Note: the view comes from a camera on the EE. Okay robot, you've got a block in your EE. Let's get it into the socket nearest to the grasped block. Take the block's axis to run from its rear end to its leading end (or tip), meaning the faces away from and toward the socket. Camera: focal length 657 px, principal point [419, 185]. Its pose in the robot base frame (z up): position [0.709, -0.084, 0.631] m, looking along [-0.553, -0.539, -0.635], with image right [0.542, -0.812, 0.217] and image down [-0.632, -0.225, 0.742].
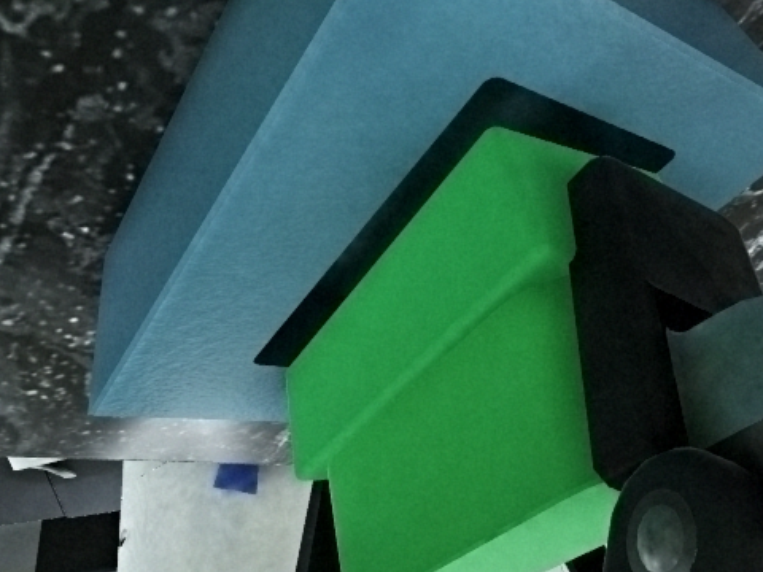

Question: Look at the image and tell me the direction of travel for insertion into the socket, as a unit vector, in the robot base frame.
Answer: [0.00, 0.00, -1.00]
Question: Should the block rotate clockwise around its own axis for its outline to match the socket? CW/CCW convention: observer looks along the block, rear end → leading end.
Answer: Yes
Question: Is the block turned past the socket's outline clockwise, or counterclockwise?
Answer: counterclockwise
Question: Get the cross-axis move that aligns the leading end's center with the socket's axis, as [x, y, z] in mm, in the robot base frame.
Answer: [2.4, 3.0, 0.0]
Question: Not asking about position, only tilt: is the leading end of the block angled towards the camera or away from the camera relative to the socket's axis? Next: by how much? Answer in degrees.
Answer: Towards, 1 deg
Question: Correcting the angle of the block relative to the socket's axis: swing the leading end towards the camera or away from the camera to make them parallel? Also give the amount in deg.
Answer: Away, 1 deg
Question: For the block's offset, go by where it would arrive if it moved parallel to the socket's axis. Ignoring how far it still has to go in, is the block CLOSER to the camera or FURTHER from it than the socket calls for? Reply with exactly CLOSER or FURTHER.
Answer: FURTHER
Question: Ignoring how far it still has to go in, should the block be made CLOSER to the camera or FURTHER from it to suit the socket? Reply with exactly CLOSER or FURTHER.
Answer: CLOSER
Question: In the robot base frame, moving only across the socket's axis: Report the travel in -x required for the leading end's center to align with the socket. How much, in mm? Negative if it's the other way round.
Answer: -2.4
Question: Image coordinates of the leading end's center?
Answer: [452, 283]
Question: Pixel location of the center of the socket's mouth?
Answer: [445, 267]
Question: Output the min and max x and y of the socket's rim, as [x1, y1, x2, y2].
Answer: [249, 73, 680, 378]
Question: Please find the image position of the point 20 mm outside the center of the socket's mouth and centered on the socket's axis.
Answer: [481, 389]
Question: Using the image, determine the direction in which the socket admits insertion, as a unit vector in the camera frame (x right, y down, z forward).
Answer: [-0.22, -0.74, 0.63]
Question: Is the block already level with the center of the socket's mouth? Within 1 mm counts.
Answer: Yes
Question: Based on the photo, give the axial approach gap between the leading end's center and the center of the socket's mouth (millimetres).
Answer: 0.7 mm
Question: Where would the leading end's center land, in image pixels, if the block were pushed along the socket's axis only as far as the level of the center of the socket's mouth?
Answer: [451, 279]
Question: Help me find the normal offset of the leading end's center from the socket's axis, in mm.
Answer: 3.8 mm
